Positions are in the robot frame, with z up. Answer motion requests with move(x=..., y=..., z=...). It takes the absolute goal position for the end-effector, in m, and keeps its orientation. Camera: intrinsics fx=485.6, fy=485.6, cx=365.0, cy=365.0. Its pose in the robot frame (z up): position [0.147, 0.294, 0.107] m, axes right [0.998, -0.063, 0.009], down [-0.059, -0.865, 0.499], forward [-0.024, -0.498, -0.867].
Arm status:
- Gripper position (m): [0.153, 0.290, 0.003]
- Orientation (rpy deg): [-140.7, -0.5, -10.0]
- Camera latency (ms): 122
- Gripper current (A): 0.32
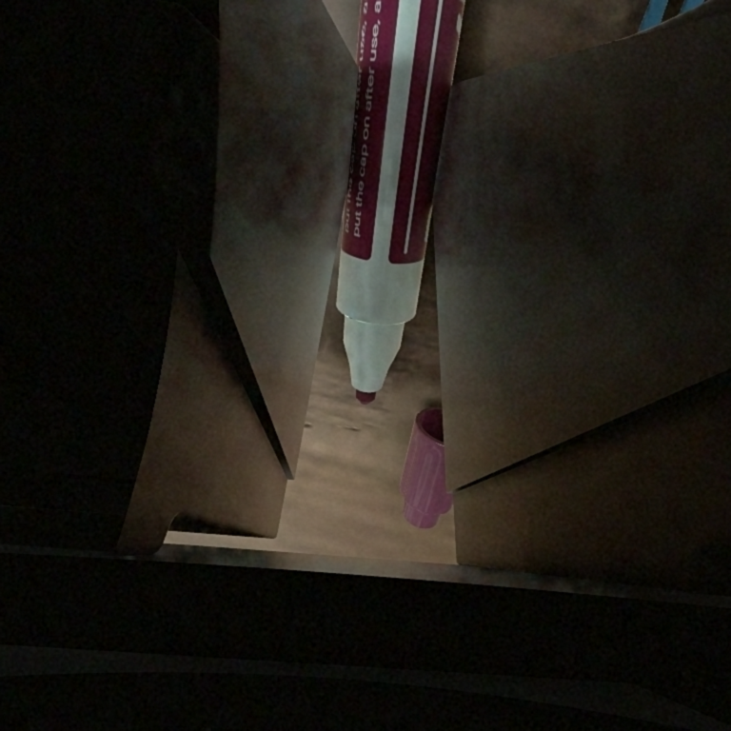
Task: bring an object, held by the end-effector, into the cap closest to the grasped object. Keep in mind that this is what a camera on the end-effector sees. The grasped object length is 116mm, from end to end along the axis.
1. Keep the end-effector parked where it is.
move(x=0.153, y=0.290, z=0.003)

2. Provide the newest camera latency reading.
122 ms

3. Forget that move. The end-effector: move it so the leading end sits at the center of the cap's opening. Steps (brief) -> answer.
Now at [0.153, 0.290, 0.003]
Move by [0.020, -0.008, 0.000]
x: 0.153 + 0.020 = 0.173
y: 0.290 - 0.008 = 0.282
z: 0.003 + 0.000 = 0.003
So: move(x=0.173, y=0.282, z=0.003)
